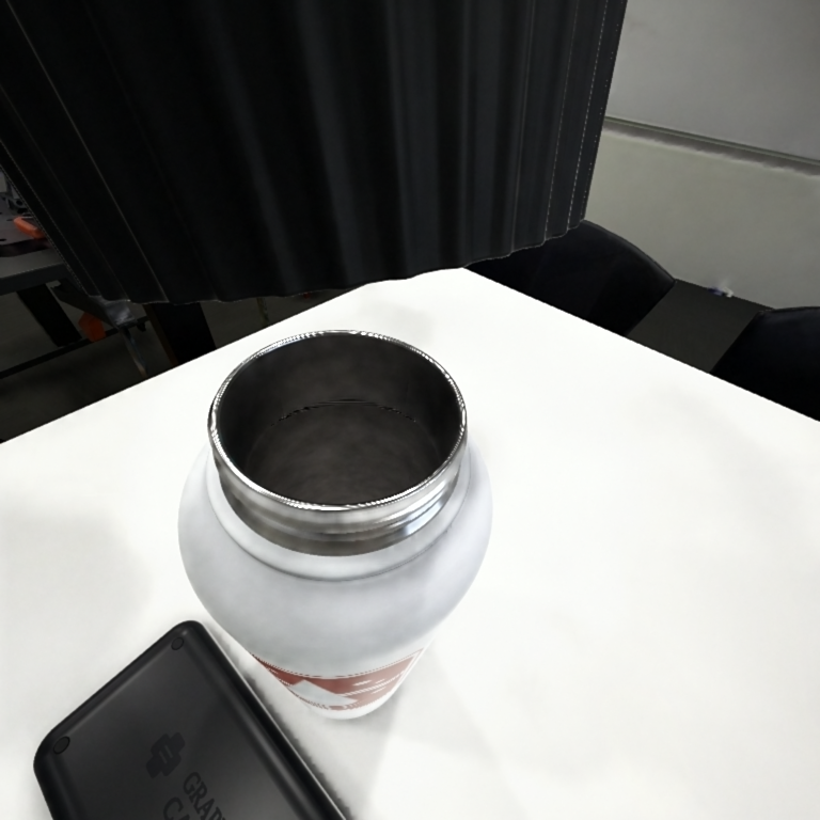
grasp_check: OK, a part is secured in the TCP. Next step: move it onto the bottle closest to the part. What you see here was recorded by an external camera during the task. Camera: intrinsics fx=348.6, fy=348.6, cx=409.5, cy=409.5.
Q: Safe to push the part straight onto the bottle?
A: No. Tilt the part's top 11.1 degrees right and 13.0 degrees towards the camera, pivoting on its bottom. Then slide it straight on.
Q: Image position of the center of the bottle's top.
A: (346, 398)
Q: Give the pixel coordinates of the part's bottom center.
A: (345, 233)
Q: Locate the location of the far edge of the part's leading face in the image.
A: (351, 213)
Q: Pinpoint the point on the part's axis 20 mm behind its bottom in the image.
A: (312, 55)
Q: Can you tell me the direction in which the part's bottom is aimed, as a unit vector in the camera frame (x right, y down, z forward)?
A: [0.10, 0.82, 0.57]
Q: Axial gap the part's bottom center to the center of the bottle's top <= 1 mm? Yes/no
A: No
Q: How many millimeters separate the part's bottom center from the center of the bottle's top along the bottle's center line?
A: 36.5 mm
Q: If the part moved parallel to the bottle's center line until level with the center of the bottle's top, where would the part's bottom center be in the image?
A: (347, 398)
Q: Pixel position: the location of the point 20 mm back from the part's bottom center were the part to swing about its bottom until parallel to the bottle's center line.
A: (343, 51)
